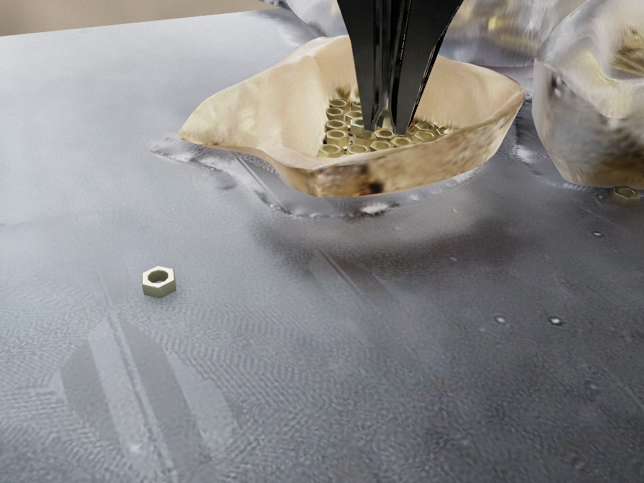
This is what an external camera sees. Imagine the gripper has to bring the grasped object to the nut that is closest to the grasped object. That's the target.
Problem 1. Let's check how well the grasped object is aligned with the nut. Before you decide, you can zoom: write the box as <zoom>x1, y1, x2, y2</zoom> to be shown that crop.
<zoom>320, 100, 420, 200</zoom>
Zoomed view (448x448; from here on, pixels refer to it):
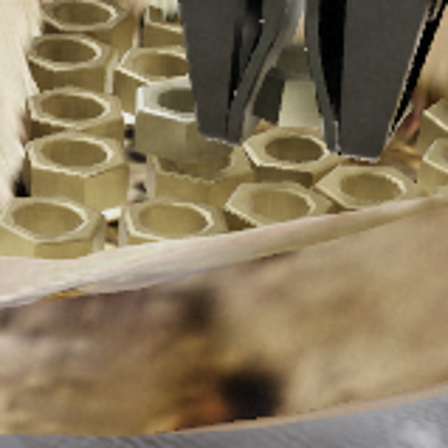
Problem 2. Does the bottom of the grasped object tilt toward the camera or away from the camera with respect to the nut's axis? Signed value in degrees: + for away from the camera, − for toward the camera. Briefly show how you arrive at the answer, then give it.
If it were straight, the grasped object would be seen about 66° from end-on
It's seen about 69° from end-on
Its top leans 69 - 66 = 3° away from the camera, so its bottom points toward the camera
=> -3
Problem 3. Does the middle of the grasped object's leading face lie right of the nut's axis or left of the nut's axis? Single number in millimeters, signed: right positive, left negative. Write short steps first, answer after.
Bottom at (290, 108), nut at (279, 203)
Gap along the axis ≈ 8.2 mm
Pushed straight on, it lands at (280, 205)
Its miss has a component of 1.0 px right
Scale that way ≈ 12.77 px/mm
Offset = 1.0 / 12.77 = 0.1 mm
=> 0.1
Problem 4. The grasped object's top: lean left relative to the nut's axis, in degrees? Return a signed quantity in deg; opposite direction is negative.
-3
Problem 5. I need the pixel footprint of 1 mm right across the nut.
12.8
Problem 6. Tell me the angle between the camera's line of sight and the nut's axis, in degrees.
64
